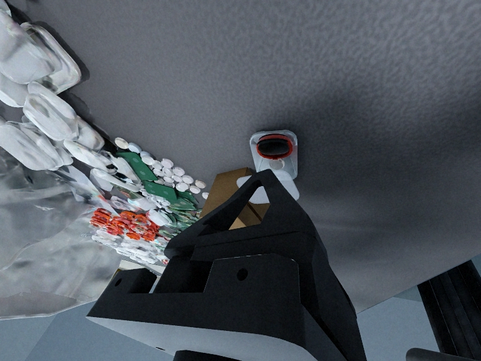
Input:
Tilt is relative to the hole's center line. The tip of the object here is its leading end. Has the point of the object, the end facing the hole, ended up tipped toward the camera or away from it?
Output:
Away from it
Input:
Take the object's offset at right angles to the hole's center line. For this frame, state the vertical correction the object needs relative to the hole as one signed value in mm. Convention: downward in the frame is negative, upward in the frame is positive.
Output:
-20 mm
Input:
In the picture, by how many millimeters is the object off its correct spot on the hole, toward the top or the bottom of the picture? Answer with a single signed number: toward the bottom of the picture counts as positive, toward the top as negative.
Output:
-20 mm
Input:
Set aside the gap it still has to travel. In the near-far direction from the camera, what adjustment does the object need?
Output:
Move it farther from the camera.
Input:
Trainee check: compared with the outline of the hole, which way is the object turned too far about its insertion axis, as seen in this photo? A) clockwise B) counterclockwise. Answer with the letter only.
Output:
A
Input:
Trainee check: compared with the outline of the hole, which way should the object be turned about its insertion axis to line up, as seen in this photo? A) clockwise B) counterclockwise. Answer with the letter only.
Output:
B
